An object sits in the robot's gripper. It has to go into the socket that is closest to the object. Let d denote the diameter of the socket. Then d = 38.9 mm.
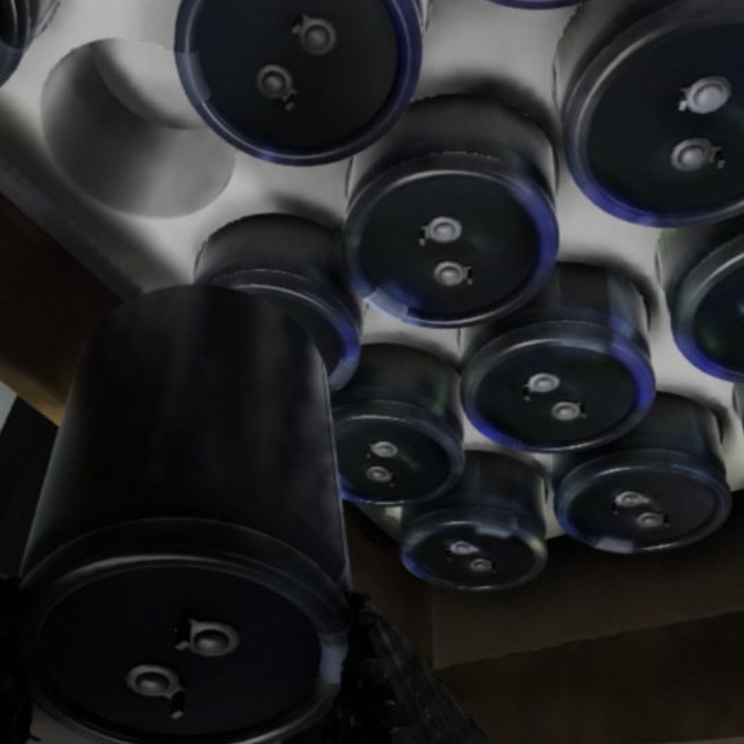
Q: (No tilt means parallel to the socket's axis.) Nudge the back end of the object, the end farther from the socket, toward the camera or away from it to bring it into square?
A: Away from it
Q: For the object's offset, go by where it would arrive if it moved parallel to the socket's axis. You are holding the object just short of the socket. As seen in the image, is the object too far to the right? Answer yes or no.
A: Yes
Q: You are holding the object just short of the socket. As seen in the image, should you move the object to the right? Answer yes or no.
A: No
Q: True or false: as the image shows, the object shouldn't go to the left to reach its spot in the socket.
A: False
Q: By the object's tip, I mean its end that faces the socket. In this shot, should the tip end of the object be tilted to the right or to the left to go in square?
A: It should be tilted to the right.
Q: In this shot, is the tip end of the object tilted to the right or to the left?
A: It's tilted to the left.
